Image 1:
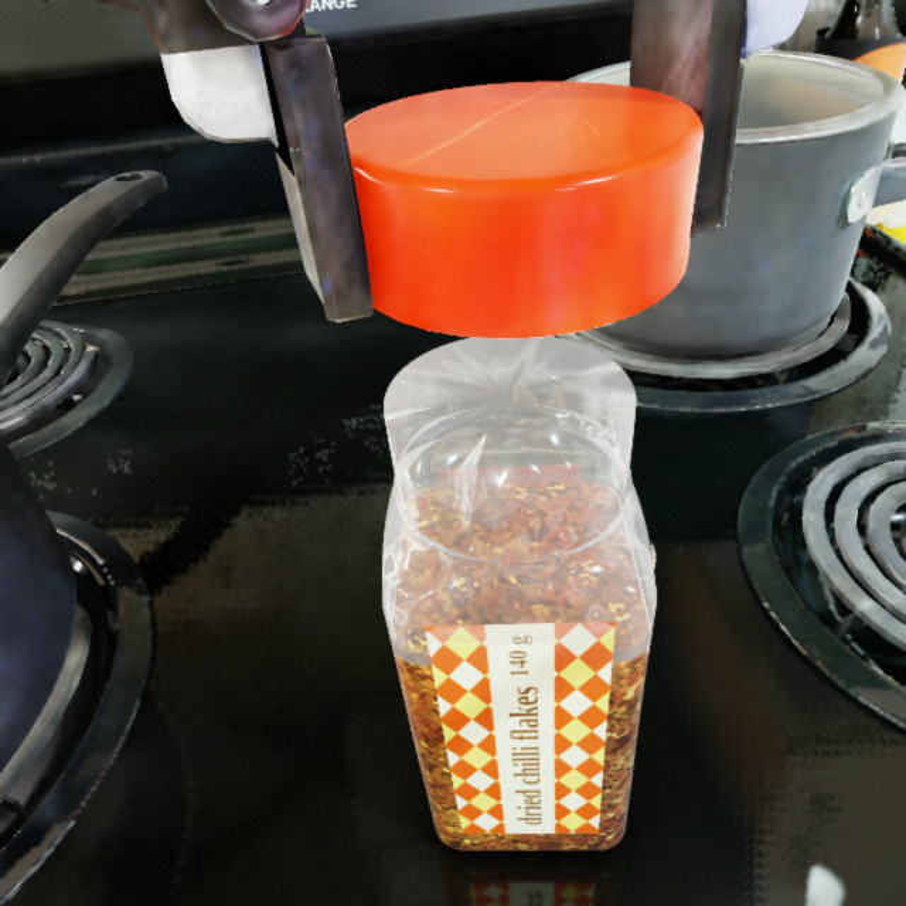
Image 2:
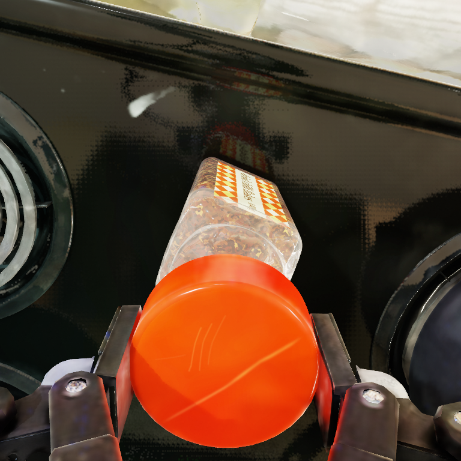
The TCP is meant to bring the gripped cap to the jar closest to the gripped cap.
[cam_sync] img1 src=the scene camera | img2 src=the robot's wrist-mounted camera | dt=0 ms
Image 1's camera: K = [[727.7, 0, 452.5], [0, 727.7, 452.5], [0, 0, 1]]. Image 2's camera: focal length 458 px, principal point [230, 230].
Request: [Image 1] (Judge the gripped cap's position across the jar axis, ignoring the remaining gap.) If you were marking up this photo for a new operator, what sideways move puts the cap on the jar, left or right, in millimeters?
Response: Left, 2.1 mm
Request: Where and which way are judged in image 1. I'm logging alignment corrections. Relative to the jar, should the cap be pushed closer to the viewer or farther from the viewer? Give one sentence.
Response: It should be pushed farther from the viewer.
